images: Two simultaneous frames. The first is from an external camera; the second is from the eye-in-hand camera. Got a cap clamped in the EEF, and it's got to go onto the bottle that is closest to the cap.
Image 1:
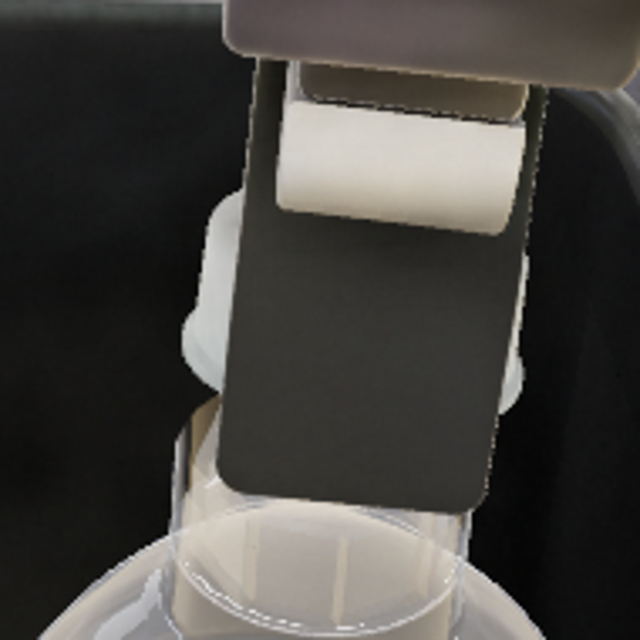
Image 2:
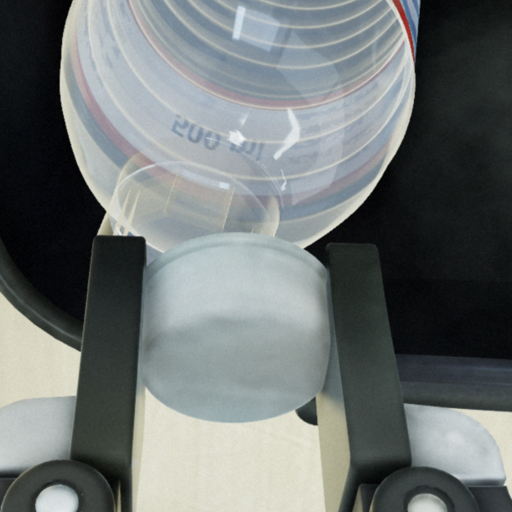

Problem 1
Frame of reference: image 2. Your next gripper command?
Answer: Tilt the cap's rear end 11.7° left, pivoting on its leading end. Move the cap 9.3 mm left. Then guide it straight on.
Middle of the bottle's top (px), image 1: (326, 458)
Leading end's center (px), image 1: (351, 362)
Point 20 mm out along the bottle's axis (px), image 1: (345, 256)
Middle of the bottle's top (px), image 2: (178, 267)
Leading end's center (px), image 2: (234, 302)
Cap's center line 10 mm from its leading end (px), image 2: (236, 357)
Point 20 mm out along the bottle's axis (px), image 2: (145, 371)
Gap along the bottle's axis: 3.5 mm
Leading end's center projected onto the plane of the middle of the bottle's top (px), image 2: (239, 285)
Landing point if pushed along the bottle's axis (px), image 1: (348, 396)
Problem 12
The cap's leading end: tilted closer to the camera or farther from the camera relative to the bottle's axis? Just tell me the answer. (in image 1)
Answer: Closer
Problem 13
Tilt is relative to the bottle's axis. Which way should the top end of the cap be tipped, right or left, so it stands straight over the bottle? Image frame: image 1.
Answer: It should be tipped left.
